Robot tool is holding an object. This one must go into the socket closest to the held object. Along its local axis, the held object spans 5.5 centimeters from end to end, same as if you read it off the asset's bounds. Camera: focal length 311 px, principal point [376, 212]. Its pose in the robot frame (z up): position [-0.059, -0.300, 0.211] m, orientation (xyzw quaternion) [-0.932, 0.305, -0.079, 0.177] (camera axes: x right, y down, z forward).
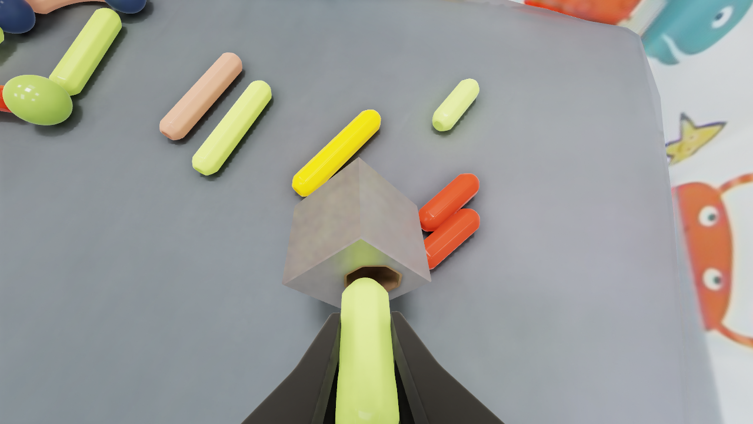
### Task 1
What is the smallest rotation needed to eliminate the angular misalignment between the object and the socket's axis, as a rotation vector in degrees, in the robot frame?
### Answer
[9, -6, 1]

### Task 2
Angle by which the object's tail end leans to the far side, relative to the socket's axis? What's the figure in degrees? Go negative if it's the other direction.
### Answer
-10

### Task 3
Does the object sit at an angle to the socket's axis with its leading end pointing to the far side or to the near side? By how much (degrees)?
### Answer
Far side, 10°

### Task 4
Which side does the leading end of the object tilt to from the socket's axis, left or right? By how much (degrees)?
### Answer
Right, 1°

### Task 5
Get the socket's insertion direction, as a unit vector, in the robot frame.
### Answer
[0.53, 0.78, -0.34]

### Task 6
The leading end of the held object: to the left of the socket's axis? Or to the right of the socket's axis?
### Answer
Left

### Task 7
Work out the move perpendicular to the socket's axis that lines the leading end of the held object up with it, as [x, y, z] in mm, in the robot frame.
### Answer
[3.0, -1.4, 1.6]

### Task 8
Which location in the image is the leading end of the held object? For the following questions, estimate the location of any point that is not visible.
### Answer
[364, 286]

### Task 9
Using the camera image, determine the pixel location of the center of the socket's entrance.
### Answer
[372, 280]

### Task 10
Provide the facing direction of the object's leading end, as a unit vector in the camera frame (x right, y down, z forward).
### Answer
[-0.04, -0.61, 0.79]

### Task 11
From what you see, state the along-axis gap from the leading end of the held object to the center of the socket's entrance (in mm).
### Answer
1 mm

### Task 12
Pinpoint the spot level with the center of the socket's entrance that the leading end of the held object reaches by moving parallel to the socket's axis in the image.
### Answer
[364, 283]

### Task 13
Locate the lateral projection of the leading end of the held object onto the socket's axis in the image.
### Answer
[372, 283]
